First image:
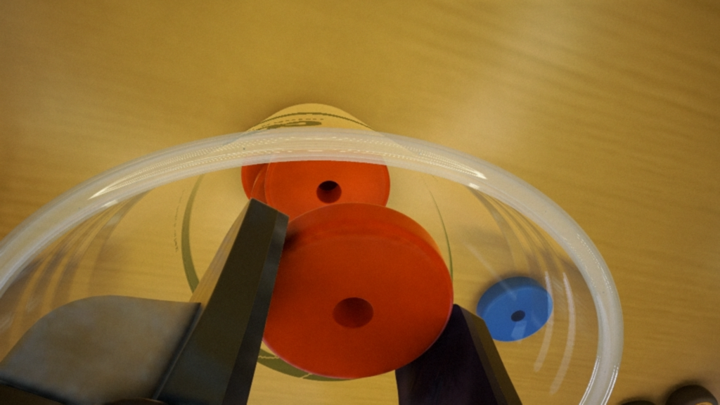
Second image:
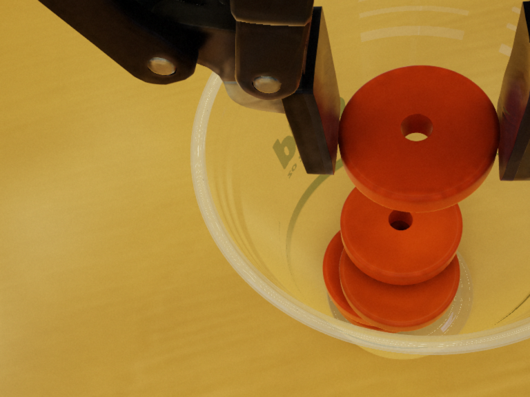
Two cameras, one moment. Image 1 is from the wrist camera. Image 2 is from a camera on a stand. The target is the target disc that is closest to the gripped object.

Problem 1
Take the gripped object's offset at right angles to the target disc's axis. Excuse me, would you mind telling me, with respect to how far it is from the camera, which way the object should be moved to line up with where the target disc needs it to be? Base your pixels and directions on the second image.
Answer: Nearer the camera
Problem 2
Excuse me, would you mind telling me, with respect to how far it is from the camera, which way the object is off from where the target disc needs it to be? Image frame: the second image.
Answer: Too far from the camera
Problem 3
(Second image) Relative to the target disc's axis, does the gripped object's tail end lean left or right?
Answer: left
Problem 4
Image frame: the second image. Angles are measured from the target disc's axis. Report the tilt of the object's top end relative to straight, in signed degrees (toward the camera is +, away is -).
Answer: +2°
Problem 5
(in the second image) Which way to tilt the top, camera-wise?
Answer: Away from the camera.
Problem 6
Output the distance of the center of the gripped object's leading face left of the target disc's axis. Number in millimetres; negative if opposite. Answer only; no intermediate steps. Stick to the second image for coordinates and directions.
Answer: -2.0
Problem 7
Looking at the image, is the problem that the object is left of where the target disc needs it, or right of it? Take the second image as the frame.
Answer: It's right of it.
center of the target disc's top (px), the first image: (329, 192)
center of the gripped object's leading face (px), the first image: (351, 281)
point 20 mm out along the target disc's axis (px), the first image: (332, 226)
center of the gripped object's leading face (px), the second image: (416, 145)
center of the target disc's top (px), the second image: (400, 219)
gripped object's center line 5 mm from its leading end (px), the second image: (416, 135)
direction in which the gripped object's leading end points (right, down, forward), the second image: [0.21, 0.41, 0.89]
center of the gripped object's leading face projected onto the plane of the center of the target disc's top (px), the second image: (407, 215)
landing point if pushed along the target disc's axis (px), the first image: (337, 192)
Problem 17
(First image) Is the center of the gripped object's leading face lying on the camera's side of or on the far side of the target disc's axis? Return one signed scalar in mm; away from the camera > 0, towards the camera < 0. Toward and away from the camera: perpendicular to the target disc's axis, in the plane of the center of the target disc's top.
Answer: 0.2
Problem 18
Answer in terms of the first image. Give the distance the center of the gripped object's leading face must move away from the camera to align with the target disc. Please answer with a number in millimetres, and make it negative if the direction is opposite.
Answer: -0.2
